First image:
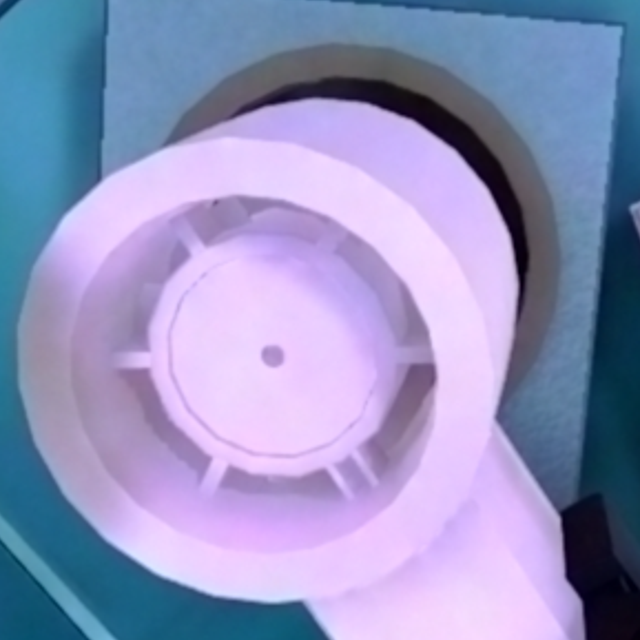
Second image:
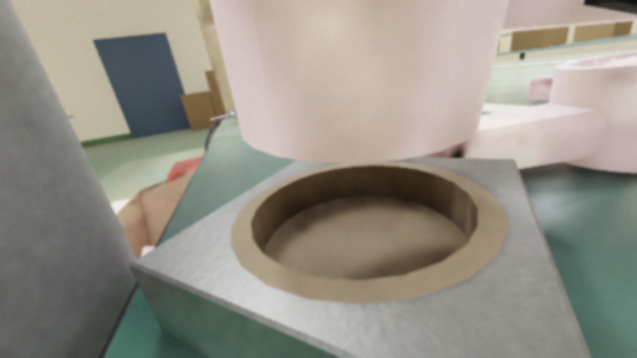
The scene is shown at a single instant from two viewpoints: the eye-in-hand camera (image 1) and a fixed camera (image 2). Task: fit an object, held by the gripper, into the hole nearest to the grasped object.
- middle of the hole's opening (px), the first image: [345, 262]
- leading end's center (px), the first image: [329, 289]
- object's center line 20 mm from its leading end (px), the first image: [301, 322]
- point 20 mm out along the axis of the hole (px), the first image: [330, 277]
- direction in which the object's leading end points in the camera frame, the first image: [0.11, -0.27, 0.96]
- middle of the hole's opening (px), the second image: [356, 202]
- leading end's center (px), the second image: [352, 116]
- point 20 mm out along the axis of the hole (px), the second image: [350, 139]
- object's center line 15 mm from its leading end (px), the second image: [351, 56]
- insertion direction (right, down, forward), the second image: [0.14, 0.92, 0.37]
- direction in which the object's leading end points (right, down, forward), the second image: [0.07, 0.88, 0.47]
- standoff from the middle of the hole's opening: 26.2 mm
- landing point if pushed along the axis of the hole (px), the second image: [360, 201]
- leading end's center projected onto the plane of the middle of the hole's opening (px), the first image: [349, 268]

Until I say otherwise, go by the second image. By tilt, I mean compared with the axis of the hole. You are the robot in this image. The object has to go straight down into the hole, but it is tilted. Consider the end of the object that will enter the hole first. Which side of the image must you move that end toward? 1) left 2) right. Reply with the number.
2

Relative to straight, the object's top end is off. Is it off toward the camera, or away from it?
toward

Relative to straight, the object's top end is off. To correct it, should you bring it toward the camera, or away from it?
away
